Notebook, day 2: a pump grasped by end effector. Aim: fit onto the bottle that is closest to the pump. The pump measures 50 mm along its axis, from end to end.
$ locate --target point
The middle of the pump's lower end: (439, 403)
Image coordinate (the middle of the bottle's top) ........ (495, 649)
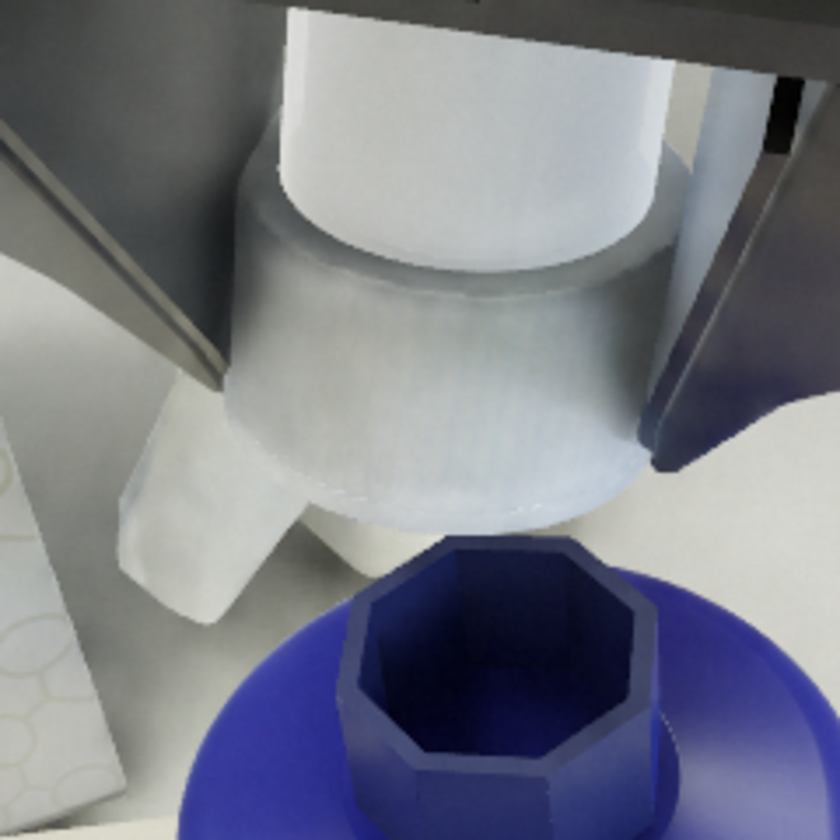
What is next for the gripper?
Swing the pump's tail end 10.1° left and 9.0° toward the camera, pivoting on its bottom. Shift the pump 2 mm right and 7 mm toward the camera. Then guide it straight on.
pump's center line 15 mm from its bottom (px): (462, 199)
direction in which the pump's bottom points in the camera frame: [0.02, 0.77, 0.64]
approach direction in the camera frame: [0.20, 0.65, 0.73]
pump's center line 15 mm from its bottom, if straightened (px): (420, 224)
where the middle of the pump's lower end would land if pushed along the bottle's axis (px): (459, 578)
